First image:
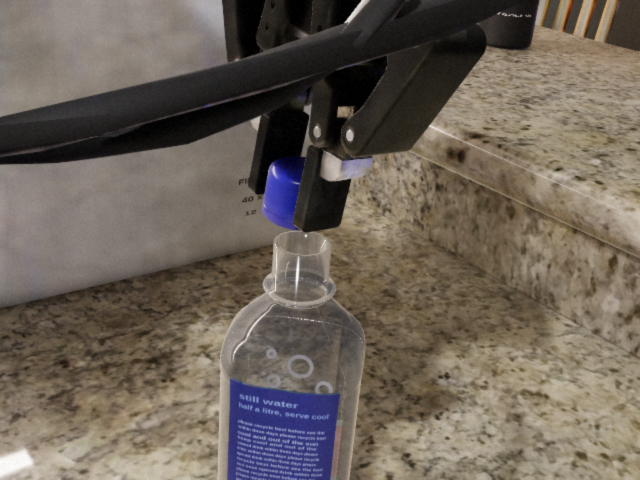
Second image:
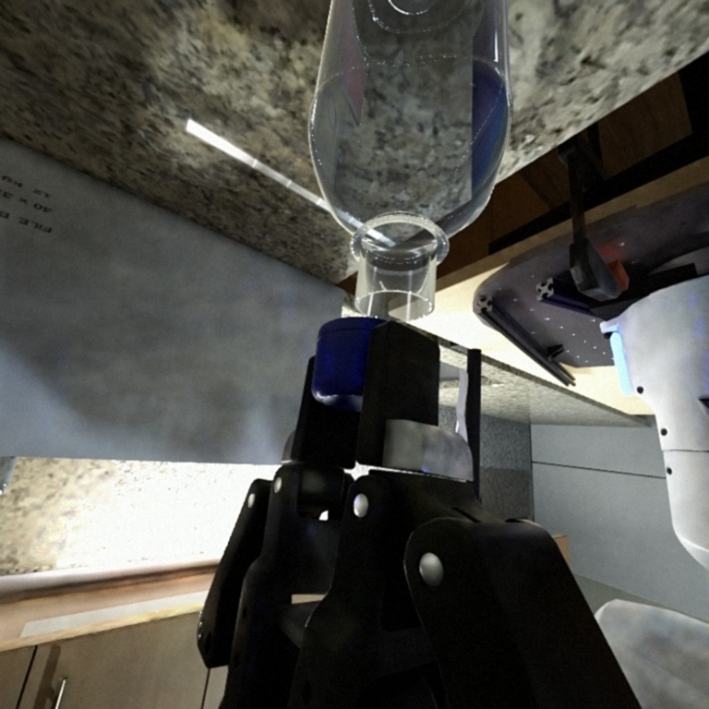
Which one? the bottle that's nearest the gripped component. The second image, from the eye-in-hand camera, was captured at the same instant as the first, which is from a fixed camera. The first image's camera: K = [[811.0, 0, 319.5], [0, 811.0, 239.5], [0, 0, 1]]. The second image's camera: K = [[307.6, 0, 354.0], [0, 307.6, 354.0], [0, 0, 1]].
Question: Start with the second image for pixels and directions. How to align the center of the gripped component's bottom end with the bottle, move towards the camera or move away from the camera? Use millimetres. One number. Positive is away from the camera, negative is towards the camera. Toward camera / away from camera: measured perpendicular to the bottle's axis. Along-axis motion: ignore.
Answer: -5.9
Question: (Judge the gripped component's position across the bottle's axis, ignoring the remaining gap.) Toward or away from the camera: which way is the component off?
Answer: Away from the camera
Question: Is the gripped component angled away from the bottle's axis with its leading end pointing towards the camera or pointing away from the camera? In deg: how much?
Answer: Away, 6 degrees
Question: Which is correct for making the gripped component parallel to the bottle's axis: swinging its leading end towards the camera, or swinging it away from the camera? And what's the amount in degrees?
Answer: Towards, 6 degrees
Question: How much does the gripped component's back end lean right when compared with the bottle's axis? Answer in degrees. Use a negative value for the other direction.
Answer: 1
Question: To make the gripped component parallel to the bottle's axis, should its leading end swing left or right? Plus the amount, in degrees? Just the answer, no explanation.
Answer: Right, 1 degree
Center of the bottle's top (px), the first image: (302, 243)
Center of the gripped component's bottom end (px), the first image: (296, 214)
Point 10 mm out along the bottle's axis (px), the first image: (304, 222)
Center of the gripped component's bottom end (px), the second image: (364, 337)
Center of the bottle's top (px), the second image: (393, 307)
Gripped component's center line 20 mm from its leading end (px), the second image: (359, 397)
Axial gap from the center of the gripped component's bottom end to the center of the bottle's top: 9.2 mm
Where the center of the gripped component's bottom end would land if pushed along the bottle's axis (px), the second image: (367, 312)
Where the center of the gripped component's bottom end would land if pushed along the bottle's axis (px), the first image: (295, 233)
